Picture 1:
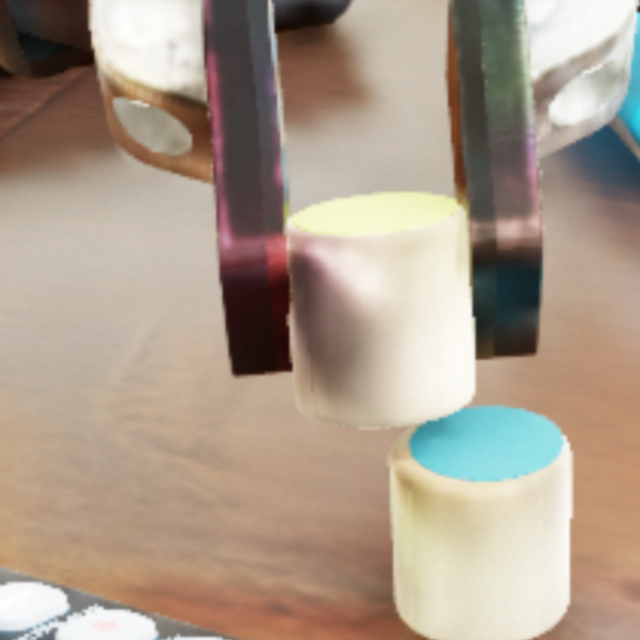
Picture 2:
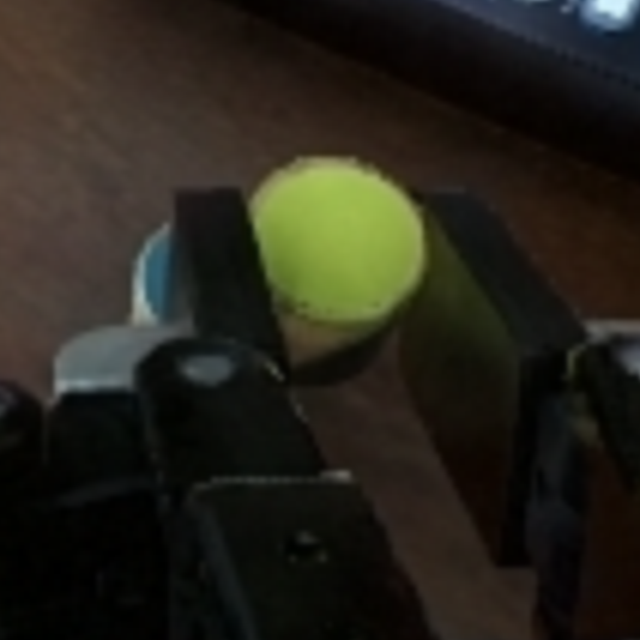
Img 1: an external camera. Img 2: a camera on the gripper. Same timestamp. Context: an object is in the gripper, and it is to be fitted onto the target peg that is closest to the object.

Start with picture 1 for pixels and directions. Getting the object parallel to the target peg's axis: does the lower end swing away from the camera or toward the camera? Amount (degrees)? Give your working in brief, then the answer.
If it were straight, the object would be seen about 63° from end-on
It's seen about 72° from end-on
Its top leans 72 - 63 = 9° away from the camera, so its lower end points toward the camera
So: 9 degrees away
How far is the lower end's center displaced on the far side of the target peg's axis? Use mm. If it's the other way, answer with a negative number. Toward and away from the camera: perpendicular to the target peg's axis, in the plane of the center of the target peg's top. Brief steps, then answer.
Picture 1: lower end at (385, 400), target peg at (479, 445)
Picture 2: lower end at (306, 309), target peg at (217, 274)
Let g be the gap along the axis, d the offset away from picture 1's camera, and s the offset to the right in picture 1
s ≈ -9.3 mm
In picture 1 it looks 4.8 mm out along the axis: 0.88 g + 0.47 d + 0.01 s = 4.8
In picture 2 it looks -2.2 mm out along the axis: 0.53 g - 0.84 d - 0.14 s = -2.2
Solving: g = 2.5 mm, d = 5.7 mm
So: 5.7
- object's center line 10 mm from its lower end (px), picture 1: (379, 305)
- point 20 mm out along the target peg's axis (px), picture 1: (476, 258)
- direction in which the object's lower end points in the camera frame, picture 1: [0.09, 0.90, 0.42]
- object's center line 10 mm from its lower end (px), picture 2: (321, 273)
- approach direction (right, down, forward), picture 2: [0.00, 0.57, 0.82]
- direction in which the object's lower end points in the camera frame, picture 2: [-0.02, 0.45, 0.89]
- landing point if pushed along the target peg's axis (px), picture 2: (303, 321)
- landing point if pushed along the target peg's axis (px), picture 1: (386, 422)
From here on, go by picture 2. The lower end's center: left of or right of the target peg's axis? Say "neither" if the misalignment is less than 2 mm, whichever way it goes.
right
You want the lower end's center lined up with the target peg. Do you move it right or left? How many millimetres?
10.4 mm left
